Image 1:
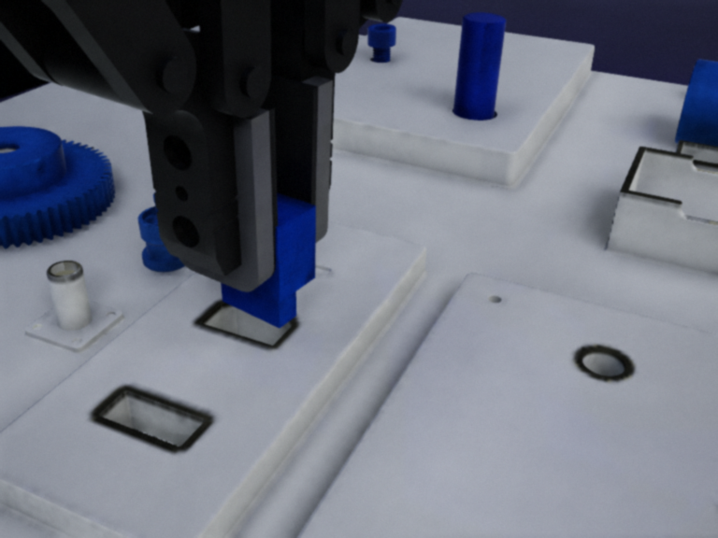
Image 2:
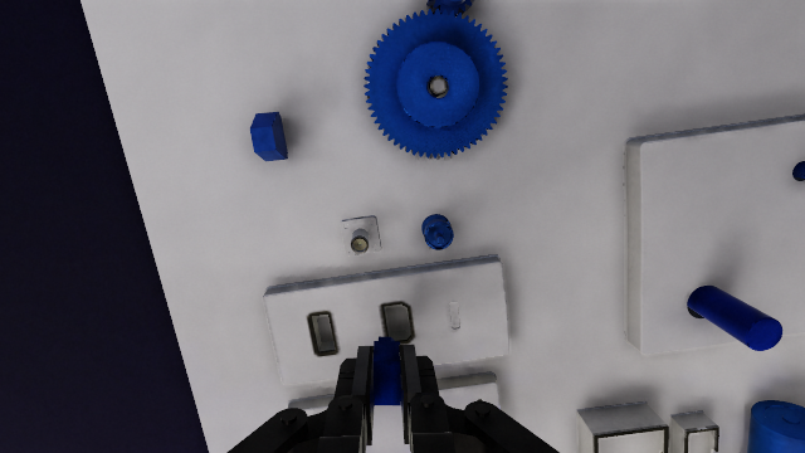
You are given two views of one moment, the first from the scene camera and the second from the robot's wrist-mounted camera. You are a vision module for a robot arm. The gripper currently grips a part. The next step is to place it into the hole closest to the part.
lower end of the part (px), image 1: (262, 306)
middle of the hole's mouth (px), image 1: (249, 320)
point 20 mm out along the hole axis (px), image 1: (244, 249)
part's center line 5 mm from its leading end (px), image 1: (261, 287)
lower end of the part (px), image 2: (386, 352)
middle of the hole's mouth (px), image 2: (398, 323)
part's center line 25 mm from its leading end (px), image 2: (387, 383)
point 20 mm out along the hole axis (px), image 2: (399, 343)
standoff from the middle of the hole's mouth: 11 mm
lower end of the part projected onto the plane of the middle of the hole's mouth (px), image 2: (386, 340)
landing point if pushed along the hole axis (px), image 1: (264, 346)
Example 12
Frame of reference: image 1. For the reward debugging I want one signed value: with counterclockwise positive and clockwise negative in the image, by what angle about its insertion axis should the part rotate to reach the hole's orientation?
10°
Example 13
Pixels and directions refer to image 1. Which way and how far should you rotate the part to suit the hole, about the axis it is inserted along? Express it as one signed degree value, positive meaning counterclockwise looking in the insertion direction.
+10°
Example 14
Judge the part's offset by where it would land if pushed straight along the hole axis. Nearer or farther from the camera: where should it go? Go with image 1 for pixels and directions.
farther
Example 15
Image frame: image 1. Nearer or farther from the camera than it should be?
nearer
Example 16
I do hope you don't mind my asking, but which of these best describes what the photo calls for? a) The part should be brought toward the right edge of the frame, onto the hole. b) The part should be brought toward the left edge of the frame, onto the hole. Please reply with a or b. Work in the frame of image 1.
b
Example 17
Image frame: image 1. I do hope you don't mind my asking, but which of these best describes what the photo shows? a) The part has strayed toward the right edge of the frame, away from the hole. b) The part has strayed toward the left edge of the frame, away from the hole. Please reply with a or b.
a
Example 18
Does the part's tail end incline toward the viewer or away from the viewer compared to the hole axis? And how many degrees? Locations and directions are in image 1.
away, 1°
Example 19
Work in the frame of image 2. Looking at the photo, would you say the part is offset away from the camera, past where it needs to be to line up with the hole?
Yes
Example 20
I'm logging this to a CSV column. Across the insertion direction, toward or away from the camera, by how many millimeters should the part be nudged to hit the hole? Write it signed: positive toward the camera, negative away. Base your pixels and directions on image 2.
9
